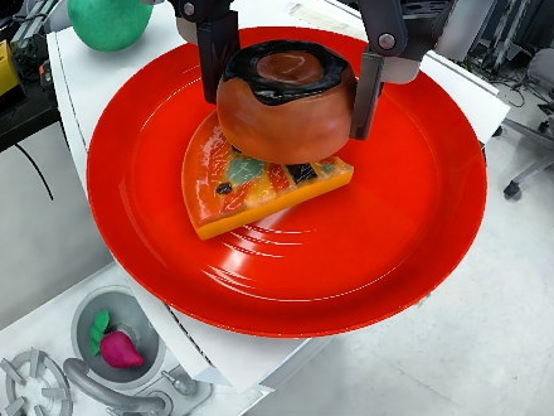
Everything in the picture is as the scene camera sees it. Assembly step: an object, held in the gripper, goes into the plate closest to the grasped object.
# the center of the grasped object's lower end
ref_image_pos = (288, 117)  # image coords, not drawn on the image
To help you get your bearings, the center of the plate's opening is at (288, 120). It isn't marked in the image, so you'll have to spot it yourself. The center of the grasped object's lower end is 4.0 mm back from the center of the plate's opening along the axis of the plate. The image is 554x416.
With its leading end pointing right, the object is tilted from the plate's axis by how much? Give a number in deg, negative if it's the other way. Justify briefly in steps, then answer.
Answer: Leading end at (288, 117)
20 mm back along its center line: (289, 76)
If it were straight, that would be at (291, 79)
The difference has a component of 2.2 px left
At about 2.52 px/mm, that's 2.2 / 2.52 = 0.9 mm
Its rear end leans asin(0.9 / 20) = 3° that way, so its leading end points right
So: 3
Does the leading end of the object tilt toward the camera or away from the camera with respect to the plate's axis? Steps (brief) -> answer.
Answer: Leading end at (288, 117)
20 mm back along its center line: (289, 76)
If it were straight, that would be at (291, 79)
The difference has a component of 2.8 px away from the camera
At about 1.47 px/mm, that's 2.8 / 1.47 = 1.9 mm
Its rear end leans asin(1.9 / 20) = 5° that way, so its leading end points toward the camera
So: toward
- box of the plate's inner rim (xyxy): [90, 28, 479, 330]
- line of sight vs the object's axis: 54 deg
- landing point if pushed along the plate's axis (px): (288, 123)
